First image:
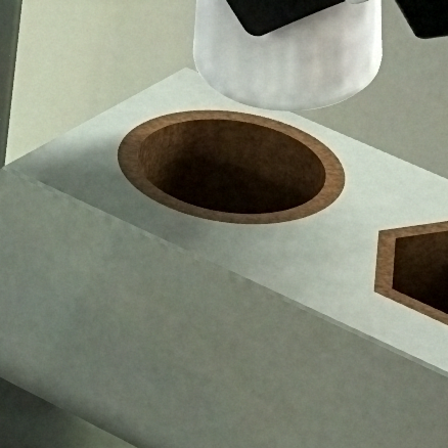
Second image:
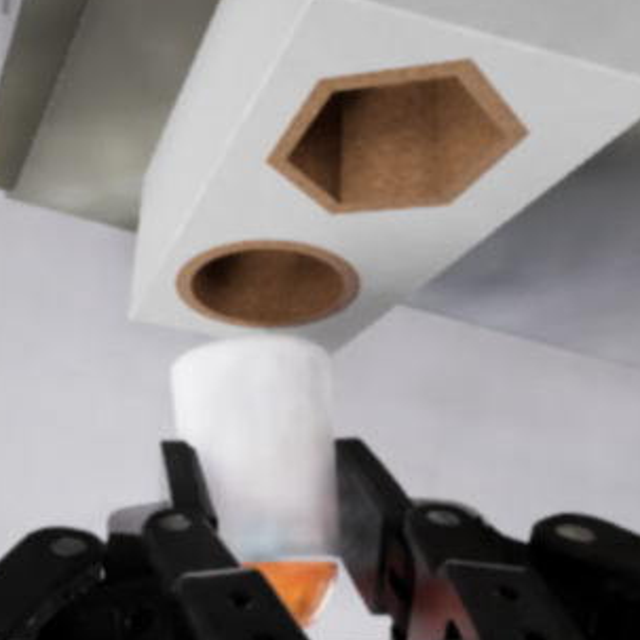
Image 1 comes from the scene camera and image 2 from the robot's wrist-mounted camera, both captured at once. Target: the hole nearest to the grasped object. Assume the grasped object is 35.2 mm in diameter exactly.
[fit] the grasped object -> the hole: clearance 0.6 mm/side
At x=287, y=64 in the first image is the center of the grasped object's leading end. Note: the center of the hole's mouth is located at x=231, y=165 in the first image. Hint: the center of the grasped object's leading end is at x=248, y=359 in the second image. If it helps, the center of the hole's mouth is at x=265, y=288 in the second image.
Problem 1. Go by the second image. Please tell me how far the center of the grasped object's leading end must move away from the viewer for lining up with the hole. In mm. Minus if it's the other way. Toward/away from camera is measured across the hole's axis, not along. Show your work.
The second image: leading end at x=248, y=359, hole at x=265, y=288
The first image: leading end at x=287, y=64, hole at x=231, y=165
Let g be the gap along the axis, d the offset away from the second image's camera, and s the offset to the right in the second image
s ≈ -3.1 mm
In the second image it looks 15.8 mm out along the axis: 0.88 g + 0.48 d = 15.8
In the first image it looks 7.8 mm across the axis (right is positive): -0.98 d - 0.18 s = 7.8
Solving: g = 22.0 mm, d = -7.4 mm
Final answer: 7.4

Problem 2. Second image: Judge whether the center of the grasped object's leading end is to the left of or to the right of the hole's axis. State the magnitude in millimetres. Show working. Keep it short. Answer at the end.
Leading end at x=248, y=359, hole at x=265, y=288
Gap along the axis ≈ 22.0 mm
Pushed straight in, it lands at x=253, y=273
Its miss has a component of 13.1 px to the left
Scale that way ≈ 4.27 px/mm
Offset = 13.1 / 4.27 = 3.1 mm
Final answer: 3.1 mm left

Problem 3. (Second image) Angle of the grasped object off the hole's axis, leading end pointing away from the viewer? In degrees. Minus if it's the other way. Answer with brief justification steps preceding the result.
If it were straight, the grasped object would be seen about 66° from end-on
It's seen about 71° from end-on
Its back end leans 71 - 66 = 5° away from the viewer, so its leading end points toward the viewer
Final answer: -5

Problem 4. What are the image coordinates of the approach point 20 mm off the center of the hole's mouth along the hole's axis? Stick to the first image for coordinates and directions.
x=244, y=72

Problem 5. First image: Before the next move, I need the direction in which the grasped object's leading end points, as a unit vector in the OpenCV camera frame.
[0.01, 0.78, 0.62]

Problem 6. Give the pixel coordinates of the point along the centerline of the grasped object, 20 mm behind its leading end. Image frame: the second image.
x=255, y=445

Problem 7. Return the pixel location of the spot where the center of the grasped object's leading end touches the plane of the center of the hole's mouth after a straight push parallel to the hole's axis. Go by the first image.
x=272, y=166

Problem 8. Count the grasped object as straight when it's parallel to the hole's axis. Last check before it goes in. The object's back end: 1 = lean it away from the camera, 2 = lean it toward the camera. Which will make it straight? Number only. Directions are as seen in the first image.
1
